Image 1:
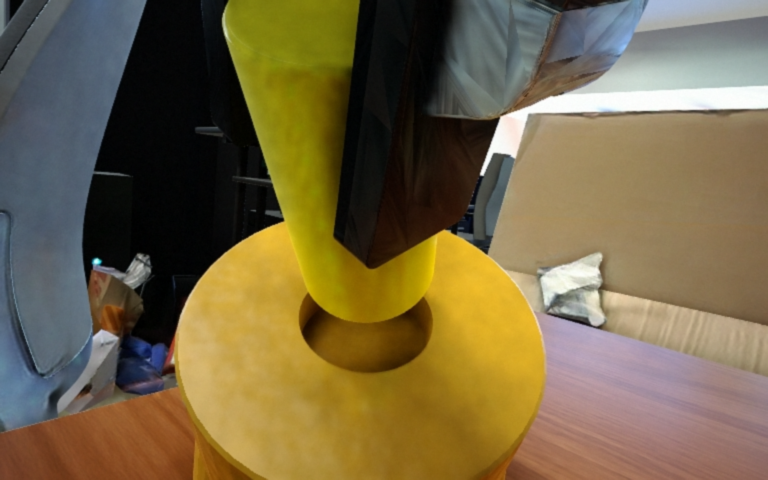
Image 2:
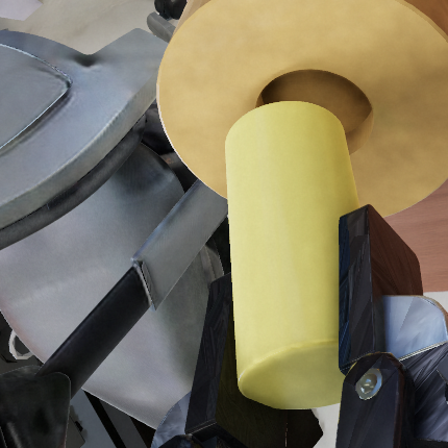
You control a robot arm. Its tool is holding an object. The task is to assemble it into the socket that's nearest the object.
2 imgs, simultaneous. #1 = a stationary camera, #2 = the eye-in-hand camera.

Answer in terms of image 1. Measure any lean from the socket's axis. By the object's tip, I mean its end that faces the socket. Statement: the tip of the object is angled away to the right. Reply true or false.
true
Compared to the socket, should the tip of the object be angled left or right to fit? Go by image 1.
Left.
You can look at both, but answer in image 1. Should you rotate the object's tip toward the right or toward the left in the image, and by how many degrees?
Toward the left, 5.9°
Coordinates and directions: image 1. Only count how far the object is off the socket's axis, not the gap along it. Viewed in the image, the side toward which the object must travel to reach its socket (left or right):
Right
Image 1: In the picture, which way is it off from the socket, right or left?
left
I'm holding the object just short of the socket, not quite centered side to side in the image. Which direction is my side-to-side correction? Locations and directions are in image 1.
Rightward.
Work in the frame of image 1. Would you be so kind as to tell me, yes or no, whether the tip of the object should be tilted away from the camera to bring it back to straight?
No
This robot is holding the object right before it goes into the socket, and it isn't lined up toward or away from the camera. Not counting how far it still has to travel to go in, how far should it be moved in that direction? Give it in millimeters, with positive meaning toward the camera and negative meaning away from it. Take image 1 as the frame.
+6.3 mm
